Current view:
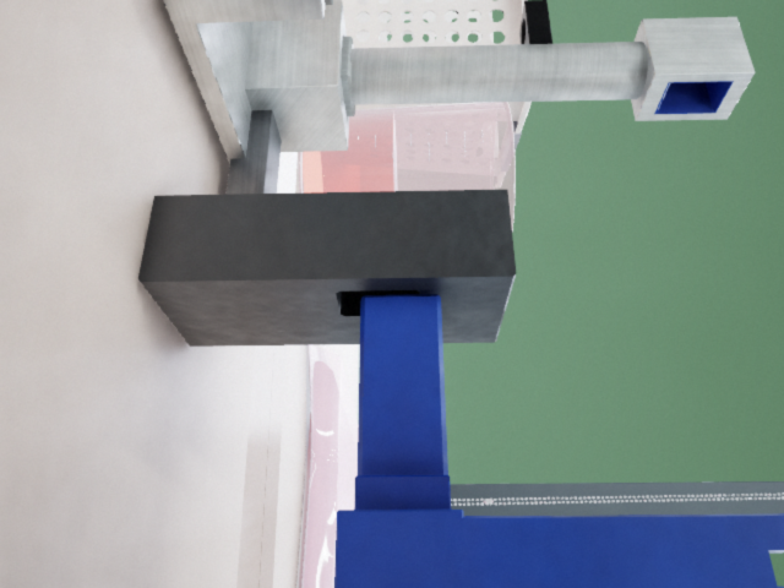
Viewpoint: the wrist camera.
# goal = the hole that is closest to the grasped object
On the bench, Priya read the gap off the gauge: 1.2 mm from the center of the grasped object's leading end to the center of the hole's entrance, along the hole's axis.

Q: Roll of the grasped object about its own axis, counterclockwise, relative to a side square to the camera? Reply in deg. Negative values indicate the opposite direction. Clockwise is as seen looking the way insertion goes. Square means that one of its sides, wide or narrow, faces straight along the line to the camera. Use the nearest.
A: 1
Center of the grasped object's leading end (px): (401, 304)
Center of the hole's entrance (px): (379, 303)
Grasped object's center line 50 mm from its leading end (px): (403, 532)
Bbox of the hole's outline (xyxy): [335, 290, 420, 316]
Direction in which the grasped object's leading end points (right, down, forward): [0.00, -0.89, 0.46]
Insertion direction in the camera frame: [0.00, -0.89, 0.46]
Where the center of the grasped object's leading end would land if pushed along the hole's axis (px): (401, 300)
